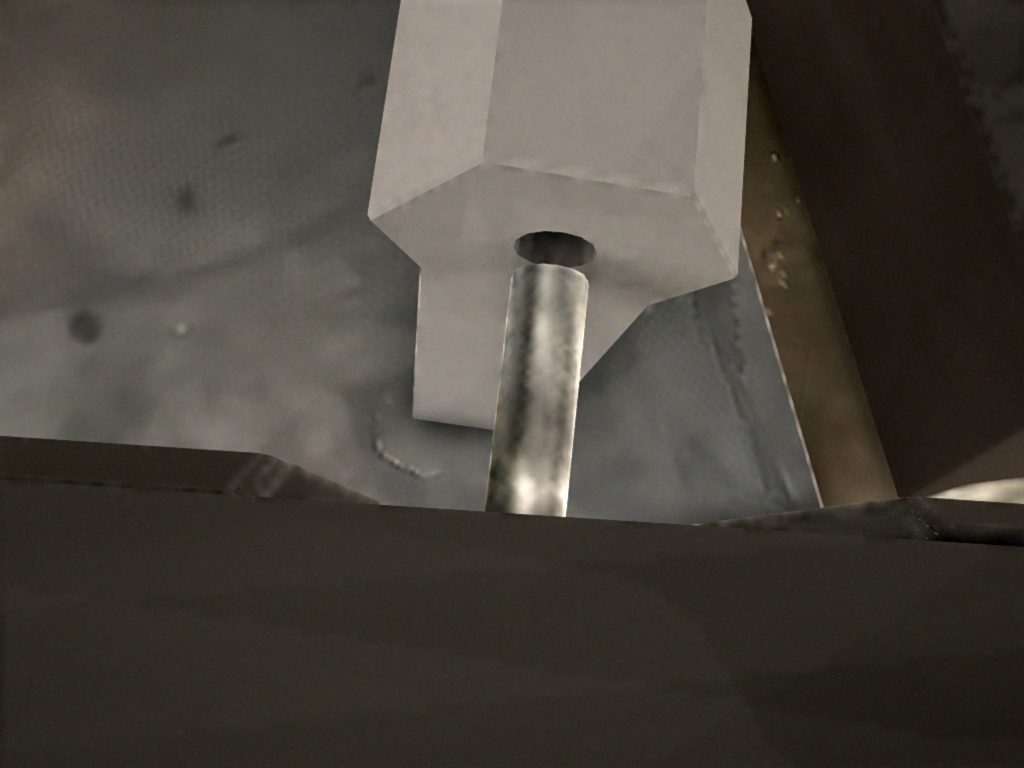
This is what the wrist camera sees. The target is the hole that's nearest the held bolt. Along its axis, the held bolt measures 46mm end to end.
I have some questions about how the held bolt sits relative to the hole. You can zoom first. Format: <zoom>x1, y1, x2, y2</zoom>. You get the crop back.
<zoom>370, 220, 770, 620</zoom>
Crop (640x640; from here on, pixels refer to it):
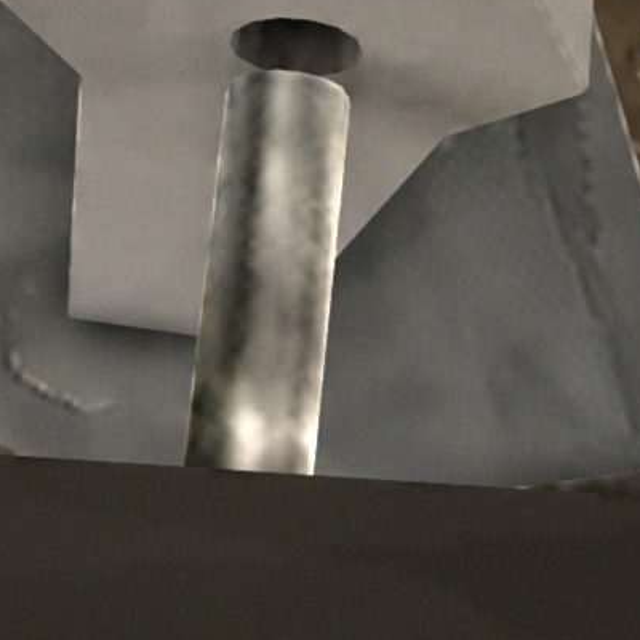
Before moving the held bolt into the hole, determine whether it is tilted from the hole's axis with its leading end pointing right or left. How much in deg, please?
0°
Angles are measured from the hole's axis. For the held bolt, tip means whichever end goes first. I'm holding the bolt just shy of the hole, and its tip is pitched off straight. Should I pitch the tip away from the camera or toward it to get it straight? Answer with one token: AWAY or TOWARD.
AWAY
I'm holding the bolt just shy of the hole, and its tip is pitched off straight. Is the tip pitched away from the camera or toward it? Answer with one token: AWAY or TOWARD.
TOWARD
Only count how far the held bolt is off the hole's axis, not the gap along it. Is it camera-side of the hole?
No.
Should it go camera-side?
Yes.
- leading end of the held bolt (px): (288, 88)
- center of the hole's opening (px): (296, 47)
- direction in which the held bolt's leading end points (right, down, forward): [0.11, -0.96, 0.25]
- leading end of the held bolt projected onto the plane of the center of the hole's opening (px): (292, 52)
